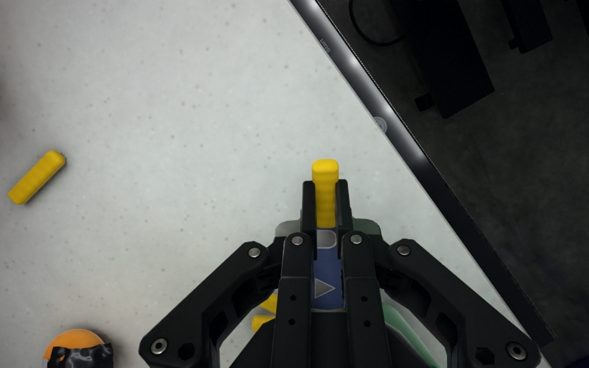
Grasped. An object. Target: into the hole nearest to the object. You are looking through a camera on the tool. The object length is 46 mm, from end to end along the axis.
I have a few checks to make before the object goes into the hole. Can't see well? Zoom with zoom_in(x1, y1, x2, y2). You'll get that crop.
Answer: zoom_in(280, 150, 390, 260)
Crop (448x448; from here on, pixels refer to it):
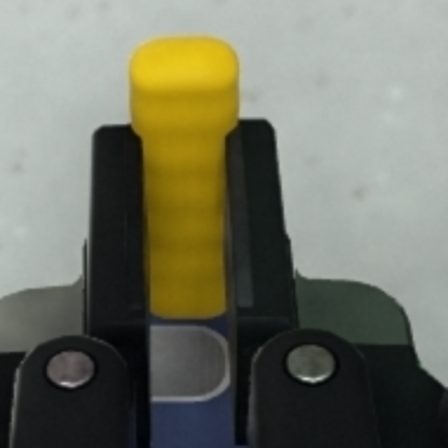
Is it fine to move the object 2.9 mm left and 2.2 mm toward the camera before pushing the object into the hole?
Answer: Yes. It's already straight, so go ahead.
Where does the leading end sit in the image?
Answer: (187, 304)
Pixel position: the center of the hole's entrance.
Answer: (166, 362)
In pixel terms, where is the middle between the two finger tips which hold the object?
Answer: (185, 172)
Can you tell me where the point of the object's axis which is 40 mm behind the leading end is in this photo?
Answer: (184, 84)
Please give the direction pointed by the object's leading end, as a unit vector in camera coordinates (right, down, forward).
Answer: [0.07, 0.76, 0.65]
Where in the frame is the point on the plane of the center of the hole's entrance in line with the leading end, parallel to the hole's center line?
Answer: (187, 351)
